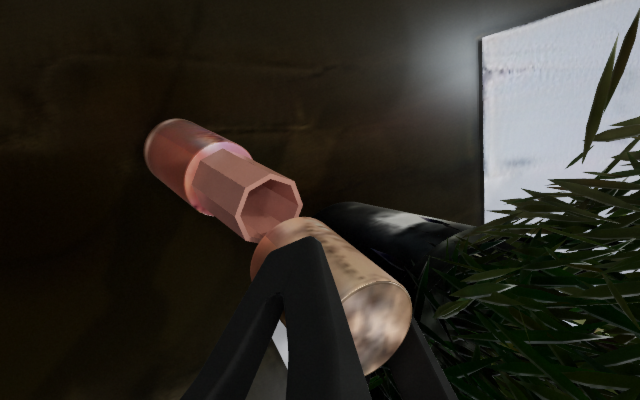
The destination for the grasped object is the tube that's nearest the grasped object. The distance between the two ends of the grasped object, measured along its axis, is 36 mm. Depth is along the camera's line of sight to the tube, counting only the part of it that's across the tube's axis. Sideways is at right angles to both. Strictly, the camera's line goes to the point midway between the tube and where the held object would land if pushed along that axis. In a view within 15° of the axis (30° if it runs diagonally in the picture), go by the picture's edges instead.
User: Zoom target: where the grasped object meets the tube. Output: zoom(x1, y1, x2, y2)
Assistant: zoom(170, 130, 440, 400)
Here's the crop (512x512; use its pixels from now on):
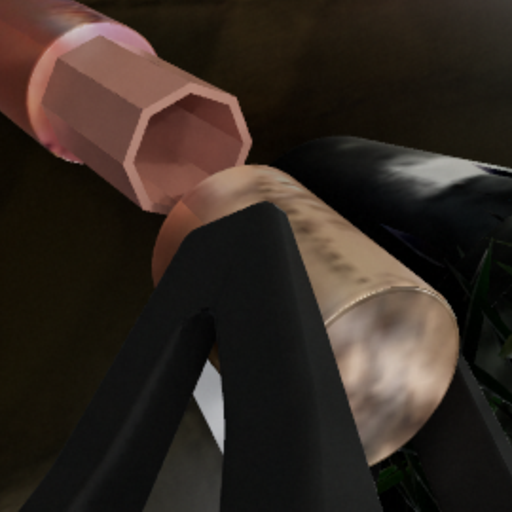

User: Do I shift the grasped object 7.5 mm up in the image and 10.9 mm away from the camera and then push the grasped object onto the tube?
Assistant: No. That move goes the wrong way. Tilt the grasped object's back end 5 degrees up in the image, pivoting on its leading end. Shift the grasped object 7.5 mm up in the image and 10.9 mm towards the camera. Then push it straight on.

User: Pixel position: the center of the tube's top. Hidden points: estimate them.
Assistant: (190, 152)

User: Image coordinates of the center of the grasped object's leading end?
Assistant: (233, 245)

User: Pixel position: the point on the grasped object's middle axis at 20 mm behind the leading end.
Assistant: (304, 315)

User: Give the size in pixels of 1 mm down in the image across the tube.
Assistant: 7.0

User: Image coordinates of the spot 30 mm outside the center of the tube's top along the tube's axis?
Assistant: (308, 227)

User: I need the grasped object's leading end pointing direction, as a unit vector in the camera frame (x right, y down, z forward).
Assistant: [-0.50, -0.36, 0.79]

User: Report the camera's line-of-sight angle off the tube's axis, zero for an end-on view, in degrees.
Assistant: 34

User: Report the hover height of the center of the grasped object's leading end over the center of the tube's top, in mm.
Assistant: 6.7

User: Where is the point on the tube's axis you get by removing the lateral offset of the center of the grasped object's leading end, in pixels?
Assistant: (213, 167)

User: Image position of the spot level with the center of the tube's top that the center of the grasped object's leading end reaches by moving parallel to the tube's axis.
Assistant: (210, 228)

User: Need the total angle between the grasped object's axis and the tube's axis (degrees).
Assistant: 5
